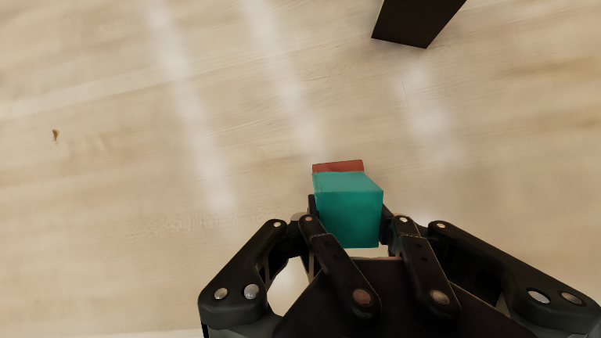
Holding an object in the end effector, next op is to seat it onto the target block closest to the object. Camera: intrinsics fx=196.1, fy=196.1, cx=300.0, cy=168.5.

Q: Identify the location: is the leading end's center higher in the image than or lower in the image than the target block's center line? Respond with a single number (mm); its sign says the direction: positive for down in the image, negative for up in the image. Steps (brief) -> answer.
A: Leading end at (337, 195), target block at (339, 186)
Gap along the axis ≈ 14.1 mm
Pushed straight on, it lands at (336, 193)
Its miss has a component of 6.7 px down in the image
Scale that way ≈ 1.02 px/mm
Offset = 6.7 / 1.02 = 6.6 mm
Answer: +6.6
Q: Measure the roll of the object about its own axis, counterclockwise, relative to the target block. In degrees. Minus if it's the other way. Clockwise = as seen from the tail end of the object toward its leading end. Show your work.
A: Across its leading end, its midline runs from (312, 195) to (362, 194)
Matched to the target block, that would run from (312, 197) to (362, 192)
So it's rolled about 5° clockwise
Answer: -5
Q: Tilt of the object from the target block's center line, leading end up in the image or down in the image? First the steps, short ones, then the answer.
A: Leading end at (337, 195)
30 mm back along its center line: (344, 210)
If it were straight, that would be at (339, 200)
The difference has a component of 10.9 px down in the image
At about 1.32 px/mm, that's 10.9 / 1.32 = 8.3 mm
Its tail end leans asin(8.3 / 30) = 16° that way, so its leading end points up in the image
Answer: up
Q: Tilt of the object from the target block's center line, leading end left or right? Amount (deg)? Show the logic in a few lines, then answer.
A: Leading end at (337, 195)
30 mm back along its center line: (344, 210)
If it were straight, that would be at (339, 200)
The difference has a component of 4.4 px right
At about 1.35 px/mm, that's 4.4 / 1.35 = 3.3 mm
Its tail end leans asin(3.3 / 30) = 6° that way, so its leading end points left
Answer: left, 6°
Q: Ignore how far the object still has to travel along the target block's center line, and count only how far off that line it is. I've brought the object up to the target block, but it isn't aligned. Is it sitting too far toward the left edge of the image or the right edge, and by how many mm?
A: The left edge, 3.0 mm
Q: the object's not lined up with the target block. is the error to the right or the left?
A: to the left
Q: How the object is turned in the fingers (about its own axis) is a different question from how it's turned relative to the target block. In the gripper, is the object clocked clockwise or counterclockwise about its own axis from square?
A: counterclockwise
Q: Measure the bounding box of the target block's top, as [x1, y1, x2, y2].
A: [311, 158, 368, 214]
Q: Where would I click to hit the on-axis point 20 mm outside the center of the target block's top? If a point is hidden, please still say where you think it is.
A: (341, 188)
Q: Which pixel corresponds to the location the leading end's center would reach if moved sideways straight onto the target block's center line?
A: (340, 188)
